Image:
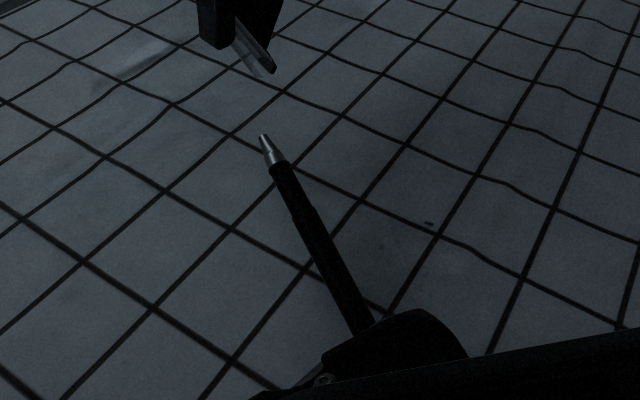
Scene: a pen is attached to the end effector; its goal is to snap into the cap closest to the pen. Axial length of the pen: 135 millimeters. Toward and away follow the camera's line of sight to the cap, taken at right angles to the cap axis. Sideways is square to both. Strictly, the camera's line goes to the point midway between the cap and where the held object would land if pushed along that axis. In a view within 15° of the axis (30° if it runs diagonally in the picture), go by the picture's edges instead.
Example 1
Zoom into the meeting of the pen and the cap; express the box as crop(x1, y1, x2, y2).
crop(160, 0, 380, 220)
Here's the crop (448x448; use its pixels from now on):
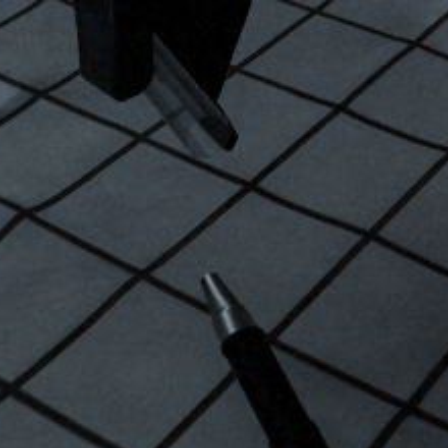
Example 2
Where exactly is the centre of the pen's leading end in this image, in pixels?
(208, 277)
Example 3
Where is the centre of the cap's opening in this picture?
(208, 136)
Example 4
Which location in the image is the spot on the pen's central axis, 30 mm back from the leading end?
(275, 404)
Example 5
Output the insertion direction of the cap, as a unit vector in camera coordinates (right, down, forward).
[-0.48, -0.66, 0.58]
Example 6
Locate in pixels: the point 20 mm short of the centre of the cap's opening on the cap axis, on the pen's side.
(253, 192)
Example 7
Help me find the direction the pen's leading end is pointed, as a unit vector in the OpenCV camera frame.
[-0.44, -0.80, 0.40]
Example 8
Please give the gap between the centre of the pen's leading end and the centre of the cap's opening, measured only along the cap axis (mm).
20.5 mm
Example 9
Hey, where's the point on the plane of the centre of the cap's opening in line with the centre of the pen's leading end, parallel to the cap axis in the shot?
(166, 217)
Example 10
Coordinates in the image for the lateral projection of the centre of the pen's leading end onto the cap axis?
(254, 194)
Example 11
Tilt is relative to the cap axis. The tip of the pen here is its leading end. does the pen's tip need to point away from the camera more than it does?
yes
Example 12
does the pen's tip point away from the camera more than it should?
no
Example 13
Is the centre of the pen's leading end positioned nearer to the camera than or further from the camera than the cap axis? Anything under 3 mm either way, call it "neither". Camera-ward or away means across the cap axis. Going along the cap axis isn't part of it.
Further
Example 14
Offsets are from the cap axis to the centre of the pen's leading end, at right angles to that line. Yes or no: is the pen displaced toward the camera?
No
